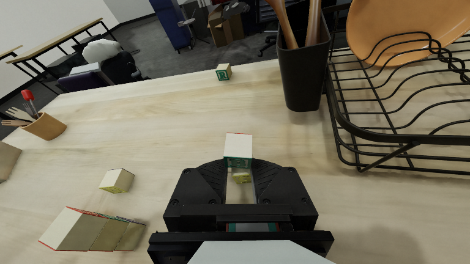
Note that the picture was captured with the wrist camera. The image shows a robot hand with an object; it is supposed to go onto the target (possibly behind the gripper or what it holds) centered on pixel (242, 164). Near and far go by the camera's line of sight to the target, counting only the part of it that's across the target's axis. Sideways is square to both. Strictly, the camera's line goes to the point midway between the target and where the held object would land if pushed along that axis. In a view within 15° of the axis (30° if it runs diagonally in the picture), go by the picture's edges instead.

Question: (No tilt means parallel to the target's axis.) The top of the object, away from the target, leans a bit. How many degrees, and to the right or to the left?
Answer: 10° to the right
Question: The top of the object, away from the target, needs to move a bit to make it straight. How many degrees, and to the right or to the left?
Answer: 10° to the left
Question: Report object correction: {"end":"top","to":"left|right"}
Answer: {"end":"top","to":"left"}
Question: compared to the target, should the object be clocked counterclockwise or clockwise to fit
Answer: counterclockwise
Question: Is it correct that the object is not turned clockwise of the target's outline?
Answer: No
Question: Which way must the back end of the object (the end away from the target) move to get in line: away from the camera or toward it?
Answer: Away from the camera
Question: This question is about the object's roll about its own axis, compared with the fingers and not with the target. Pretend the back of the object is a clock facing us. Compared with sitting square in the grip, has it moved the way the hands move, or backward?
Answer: It has moved the way the hands move, 5°.
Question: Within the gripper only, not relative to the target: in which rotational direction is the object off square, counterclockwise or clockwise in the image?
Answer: Clockwise
